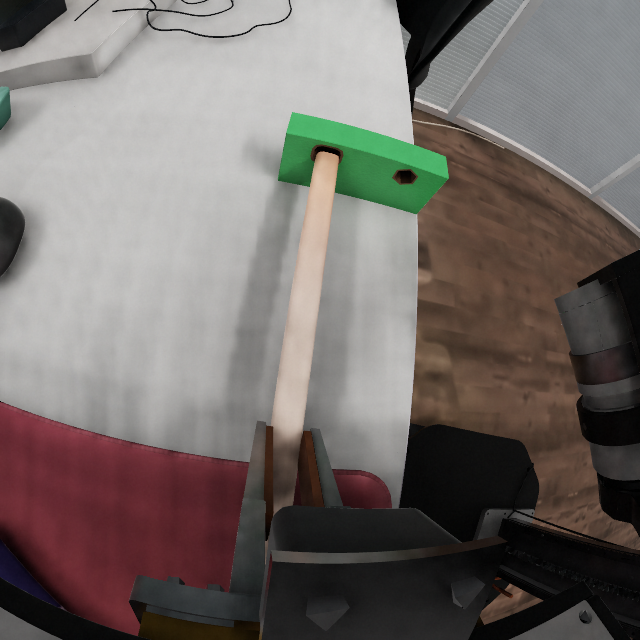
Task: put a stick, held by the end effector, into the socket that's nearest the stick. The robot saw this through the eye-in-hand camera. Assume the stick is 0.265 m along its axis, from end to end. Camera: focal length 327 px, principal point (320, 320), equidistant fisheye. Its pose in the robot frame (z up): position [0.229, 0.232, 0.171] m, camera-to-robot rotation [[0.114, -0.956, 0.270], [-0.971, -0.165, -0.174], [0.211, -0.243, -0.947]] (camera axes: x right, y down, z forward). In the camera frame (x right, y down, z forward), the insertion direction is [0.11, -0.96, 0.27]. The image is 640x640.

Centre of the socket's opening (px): (326, 155)
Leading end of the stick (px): (327, 159)
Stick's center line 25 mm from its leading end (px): (321, 191)
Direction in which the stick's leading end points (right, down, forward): [0.12, -0.95, 0.29]
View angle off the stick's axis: 44.9°
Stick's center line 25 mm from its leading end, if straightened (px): (322, 191)
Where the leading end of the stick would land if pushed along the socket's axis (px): (327, 158)

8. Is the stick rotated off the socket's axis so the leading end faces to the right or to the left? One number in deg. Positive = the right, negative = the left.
0.7

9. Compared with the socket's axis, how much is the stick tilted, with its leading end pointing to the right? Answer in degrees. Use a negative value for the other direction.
0.7

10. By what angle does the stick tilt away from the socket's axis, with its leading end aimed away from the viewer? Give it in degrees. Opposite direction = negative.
1.4

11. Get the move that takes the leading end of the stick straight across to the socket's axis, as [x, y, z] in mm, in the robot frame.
[0.0, 0.8, 2.7]

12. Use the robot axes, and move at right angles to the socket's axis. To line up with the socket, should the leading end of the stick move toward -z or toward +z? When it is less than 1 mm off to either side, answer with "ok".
+z

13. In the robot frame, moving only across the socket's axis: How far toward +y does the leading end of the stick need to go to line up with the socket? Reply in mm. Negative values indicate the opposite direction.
1

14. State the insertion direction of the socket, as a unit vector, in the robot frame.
[1.00, 0.00, 0.00]
